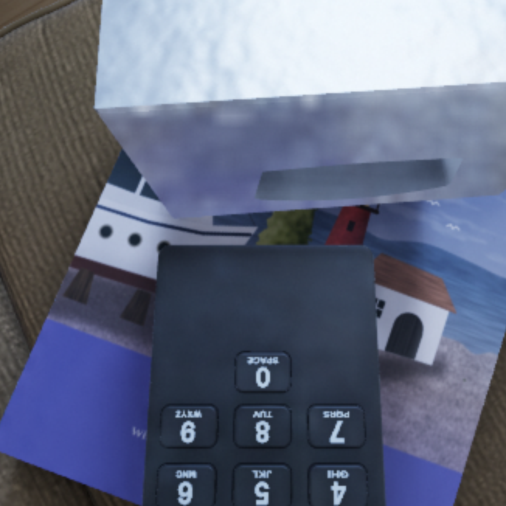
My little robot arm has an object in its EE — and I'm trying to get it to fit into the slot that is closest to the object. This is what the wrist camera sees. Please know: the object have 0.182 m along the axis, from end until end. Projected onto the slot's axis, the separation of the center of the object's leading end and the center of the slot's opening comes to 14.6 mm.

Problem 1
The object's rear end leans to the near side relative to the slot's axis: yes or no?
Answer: No

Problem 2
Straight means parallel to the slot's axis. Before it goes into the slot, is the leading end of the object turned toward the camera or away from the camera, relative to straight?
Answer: toward

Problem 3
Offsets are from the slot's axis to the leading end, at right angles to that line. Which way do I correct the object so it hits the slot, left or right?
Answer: right

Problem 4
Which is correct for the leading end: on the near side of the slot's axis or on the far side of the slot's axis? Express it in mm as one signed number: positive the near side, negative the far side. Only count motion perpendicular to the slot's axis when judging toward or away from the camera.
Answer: 4.4

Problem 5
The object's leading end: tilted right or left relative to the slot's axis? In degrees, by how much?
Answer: 5° right

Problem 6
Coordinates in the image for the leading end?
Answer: (266, 247)

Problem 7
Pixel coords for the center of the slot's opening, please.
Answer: (356, 182)

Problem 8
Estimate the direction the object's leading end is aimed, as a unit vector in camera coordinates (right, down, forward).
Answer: [0.00, -0.96, 0.27]

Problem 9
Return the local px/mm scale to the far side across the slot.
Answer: 1.5

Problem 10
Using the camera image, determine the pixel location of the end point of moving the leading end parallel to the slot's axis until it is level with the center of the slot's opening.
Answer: (262, 185)

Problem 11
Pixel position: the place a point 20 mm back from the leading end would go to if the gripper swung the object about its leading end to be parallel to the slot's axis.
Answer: (273, 342)
